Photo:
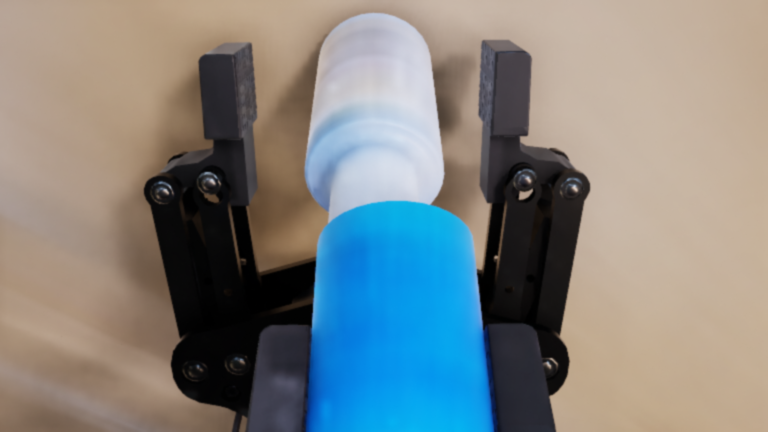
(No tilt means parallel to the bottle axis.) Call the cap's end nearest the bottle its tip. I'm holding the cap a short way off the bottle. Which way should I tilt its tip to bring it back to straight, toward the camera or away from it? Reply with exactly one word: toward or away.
away
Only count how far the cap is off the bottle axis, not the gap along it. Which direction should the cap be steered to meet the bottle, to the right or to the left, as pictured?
It should be steered to the left.
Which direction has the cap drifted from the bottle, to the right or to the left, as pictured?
It has drifted to the right.
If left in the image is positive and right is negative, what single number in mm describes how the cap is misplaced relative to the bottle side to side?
-3.5 mm
